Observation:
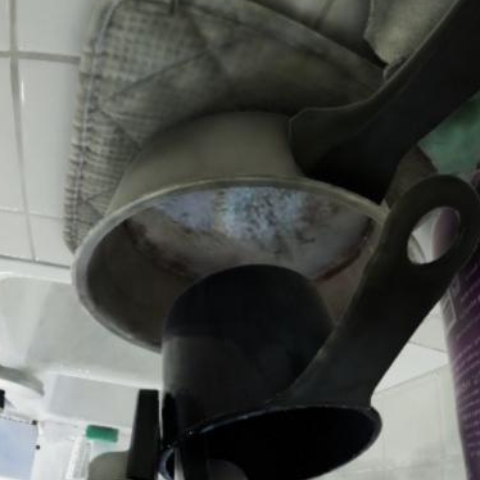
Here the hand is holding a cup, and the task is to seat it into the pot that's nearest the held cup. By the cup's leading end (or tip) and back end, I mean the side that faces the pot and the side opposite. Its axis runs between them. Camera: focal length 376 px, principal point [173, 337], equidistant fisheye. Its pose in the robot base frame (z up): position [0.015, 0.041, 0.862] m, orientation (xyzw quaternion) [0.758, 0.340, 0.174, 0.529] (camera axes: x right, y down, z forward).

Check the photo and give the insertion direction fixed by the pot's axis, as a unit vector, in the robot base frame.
[0.00, 0.00, -1.00]
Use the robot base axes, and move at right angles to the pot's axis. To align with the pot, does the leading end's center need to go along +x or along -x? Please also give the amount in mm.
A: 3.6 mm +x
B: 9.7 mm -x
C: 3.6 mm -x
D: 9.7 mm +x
D
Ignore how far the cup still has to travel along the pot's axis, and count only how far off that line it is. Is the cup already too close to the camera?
Yes
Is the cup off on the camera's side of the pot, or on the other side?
the camera's side
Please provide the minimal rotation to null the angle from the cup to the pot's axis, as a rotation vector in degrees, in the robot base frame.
[18, 7, 0]
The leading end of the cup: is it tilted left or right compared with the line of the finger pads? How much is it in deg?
left, 4°
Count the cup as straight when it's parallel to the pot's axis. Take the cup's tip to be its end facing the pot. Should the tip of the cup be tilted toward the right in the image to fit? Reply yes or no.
yes
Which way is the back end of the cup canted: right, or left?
It's canted right.
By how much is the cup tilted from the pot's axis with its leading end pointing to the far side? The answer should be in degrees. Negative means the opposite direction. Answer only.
16
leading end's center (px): [245, 324]
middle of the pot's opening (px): [251, 308]
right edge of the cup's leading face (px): [320, 314]
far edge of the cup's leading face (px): [248, 368]
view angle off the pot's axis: 63°
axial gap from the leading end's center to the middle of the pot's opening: 12.7 mm
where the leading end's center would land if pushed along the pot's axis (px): [245, 298]
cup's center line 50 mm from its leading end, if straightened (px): [240, 442]
